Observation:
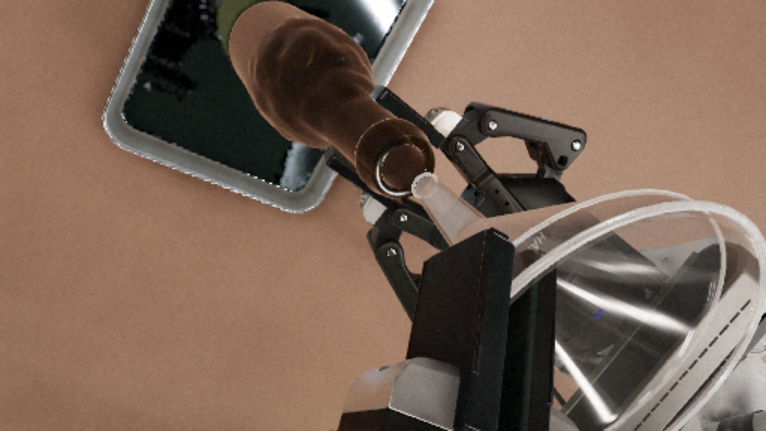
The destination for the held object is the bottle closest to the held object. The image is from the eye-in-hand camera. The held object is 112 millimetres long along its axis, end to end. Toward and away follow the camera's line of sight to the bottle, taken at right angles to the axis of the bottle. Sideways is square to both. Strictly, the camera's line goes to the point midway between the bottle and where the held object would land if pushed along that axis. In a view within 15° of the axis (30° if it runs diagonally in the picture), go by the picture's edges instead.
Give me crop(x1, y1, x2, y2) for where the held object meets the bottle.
crop(370, 110, 520, 260)
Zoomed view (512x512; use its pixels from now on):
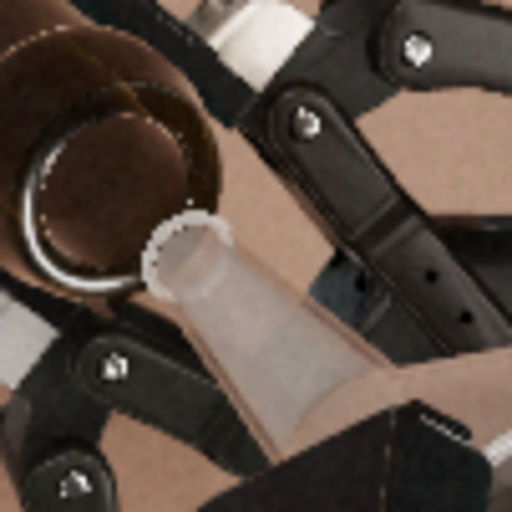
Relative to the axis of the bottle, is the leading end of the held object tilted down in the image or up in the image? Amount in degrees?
2 degrees up
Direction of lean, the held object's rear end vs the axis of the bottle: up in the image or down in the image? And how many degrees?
2 degrees down
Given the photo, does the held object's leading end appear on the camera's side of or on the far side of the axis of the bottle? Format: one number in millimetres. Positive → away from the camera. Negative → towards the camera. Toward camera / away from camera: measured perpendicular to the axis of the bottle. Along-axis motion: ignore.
11
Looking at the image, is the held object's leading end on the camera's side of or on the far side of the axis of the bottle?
far side
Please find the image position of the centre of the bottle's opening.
(119, 195)
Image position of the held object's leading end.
(186, 254)
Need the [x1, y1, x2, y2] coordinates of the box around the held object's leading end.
[139, 208, 231, 299]
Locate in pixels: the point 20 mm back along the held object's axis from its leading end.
(256, 331)
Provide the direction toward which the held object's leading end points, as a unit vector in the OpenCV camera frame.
[-0.34, -0.48, 0.81]
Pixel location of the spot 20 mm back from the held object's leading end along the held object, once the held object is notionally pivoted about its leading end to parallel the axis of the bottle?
(259, 323)
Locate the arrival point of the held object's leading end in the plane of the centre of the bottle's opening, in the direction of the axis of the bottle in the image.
(176, 246)
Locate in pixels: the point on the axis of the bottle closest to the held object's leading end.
(128, 204)
